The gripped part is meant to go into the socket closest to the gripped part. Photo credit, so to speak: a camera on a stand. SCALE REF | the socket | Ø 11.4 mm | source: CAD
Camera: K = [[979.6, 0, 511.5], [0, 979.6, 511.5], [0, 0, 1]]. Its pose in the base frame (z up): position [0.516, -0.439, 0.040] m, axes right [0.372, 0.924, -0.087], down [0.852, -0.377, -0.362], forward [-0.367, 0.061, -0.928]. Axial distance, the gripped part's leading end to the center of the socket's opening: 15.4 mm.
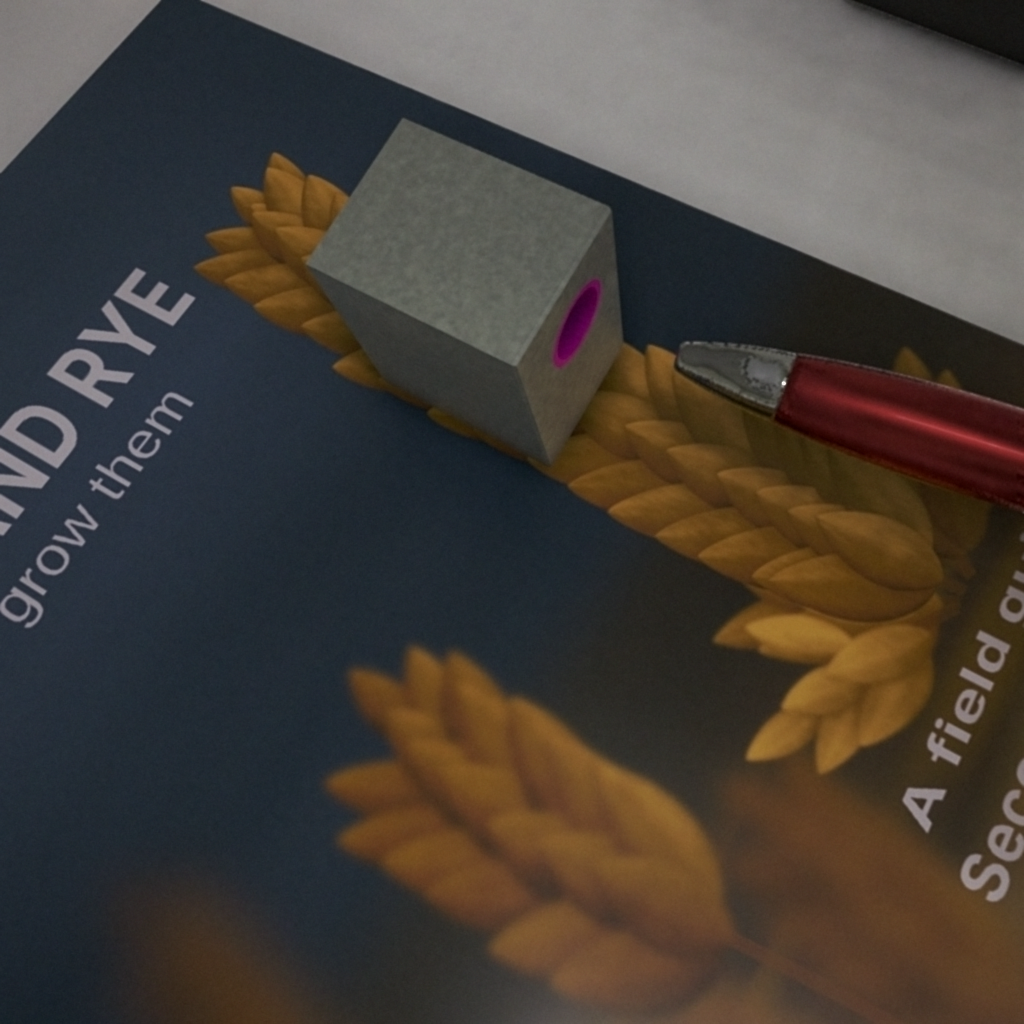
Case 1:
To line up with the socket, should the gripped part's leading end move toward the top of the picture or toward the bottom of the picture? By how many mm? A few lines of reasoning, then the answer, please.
Leading end at (677, 355), socket at (577, 323)
Gap along the axis ≈ 15.4 mm
Pushed straight in, it lands at (581, 310)
Its miss has a component of 13.5 px toward the top of the picture
Scale that way ≈ 7.06 px/mm
Offset = 13.5 / 7.06 = 1.9 mm
Final answer: 1.9 mm down
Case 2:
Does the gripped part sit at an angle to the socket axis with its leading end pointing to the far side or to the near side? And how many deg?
5 degrees to the near side
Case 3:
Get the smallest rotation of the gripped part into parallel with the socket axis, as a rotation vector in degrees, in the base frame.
[0, -1, -9]
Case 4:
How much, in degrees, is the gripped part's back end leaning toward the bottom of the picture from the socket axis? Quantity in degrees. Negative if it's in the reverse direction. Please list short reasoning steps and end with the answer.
Leading end at (677, 355)
30 mm back along its center line: (891, 421)
If it were straight, that would be at (880, 449)
The difference has a component of 31.2 px toward the top of the picture
At about 7.73 px/mm, that's 31.2 / 7.73 = 4.0 mm
Its back end leans asin(4.0 / 30) = 8° that way, so its leading end points toward the bottom of the picture
Final answer: -8
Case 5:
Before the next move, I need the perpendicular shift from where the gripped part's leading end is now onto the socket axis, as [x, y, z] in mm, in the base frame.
[0.7, -1.0, -1.8]
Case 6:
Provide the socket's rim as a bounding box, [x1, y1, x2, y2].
[557, 286, 596, 359]
